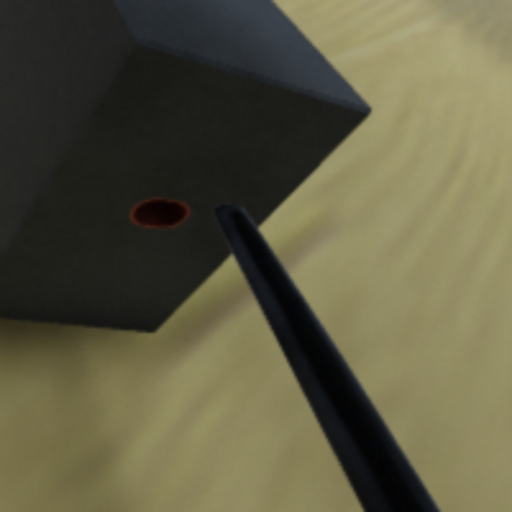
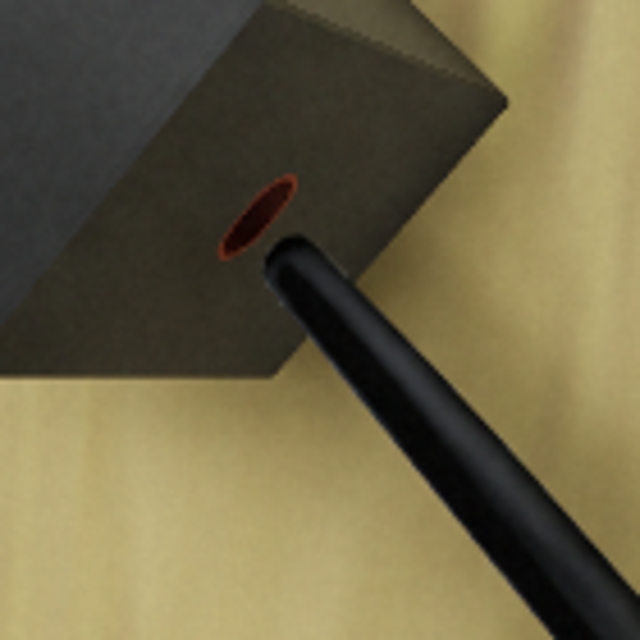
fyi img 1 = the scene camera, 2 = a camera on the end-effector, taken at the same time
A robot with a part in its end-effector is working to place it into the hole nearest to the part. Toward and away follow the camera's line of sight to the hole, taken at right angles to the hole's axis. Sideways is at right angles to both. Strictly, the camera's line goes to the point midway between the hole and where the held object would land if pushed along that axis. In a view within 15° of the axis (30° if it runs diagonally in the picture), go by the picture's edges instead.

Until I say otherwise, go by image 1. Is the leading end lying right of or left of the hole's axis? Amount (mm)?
right, 7.1 mm
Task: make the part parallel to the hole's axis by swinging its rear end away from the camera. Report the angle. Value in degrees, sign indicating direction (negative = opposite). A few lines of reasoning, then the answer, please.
Leading end at (226, 206)
30 mm back along its center line: (372, 464)
If it were straight, that would be at (375, 470)
The difference has a component of 5.9 px towards the camera
At about 3.26 px/mm, that's 5.9 / 3.26 = 1.8 mm
Its rear end leans asin(1.8 / 30) = 3° that way, so its leading end points away from the camera
Answer: 3
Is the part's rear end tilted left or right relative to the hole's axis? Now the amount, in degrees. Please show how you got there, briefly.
Leading end at (226, 206)
30 mm back along its center line: (372, 464)
If it were straight, that would be at (375, 470)
The difference has a component of 1.7 px left
At about 13.31 px/mm, that's 1.7 / 13.31 = 0.1 mm
Its rear end leans asin(0.1 / 30) = 0° that way
Answer: 0°
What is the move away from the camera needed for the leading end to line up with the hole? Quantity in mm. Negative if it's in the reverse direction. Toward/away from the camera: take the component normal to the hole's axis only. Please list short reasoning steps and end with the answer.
Image 1: leading end at (226, 206), hole at (160, 213)
Image 2: leading end at (275, 246), hole at (257, 217)
Let g be the gap along the axis, d the offset away from image 1's camera, and s the offset to the right in image 1
s ≈ 7.1 mm
In image 1 it looks 2.3 mm out along the axis: 0.8 g + 0.6 d - 0.03 s = 2.3
In image 2 it looks -0.5 mm across the axis (right is positive): 0.93 d + 0.37 s = -0.5
Solving: g = 5.7 mm, d = -3.4 mm
Answer: 3.4
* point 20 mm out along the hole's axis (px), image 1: (224, 351)
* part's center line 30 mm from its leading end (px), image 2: (548, 570)
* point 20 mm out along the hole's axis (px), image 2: (437, 405)
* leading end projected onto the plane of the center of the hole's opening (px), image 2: (222, 190)
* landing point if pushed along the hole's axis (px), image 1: (206, 172)
